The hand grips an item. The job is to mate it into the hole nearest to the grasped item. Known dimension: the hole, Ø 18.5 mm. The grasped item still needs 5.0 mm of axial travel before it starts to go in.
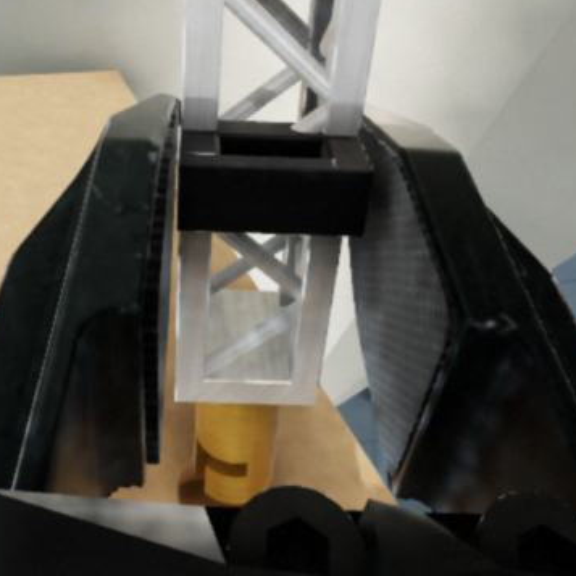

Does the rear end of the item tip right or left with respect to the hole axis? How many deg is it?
13° left
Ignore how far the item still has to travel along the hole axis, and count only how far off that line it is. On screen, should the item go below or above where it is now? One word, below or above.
below
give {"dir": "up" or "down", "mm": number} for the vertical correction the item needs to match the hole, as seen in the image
{"dir": "down", "mm": 2}
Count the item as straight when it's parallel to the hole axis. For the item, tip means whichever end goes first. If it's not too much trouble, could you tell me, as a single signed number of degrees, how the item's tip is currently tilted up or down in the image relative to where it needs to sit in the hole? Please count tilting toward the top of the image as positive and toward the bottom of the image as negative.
-11°
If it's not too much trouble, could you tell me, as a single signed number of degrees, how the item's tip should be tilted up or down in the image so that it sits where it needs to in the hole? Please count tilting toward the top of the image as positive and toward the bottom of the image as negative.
+11°
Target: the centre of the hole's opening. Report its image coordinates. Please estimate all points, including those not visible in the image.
(224, 493)
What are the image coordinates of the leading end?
(232, 470)
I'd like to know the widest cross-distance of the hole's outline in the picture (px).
102
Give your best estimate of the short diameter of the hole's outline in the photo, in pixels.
87
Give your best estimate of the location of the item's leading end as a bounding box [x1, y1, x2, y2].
[193, 438, 271, 507]
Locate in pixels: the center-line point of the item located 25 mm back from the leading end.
(240, 375)
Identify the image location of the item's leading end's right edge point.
(271, 470)
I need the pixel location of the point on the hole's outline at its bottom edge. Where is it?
(225, 545)
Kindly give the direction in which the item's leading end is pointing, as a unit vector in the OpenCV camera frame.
[-0.04, 0.88, 0.48]
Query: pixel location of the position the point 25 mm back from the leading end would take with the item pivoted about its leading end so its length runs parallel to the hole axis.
(275, 401)
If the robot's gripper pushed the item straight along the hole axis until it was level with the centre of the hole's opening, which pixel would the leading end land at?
(225, 482)
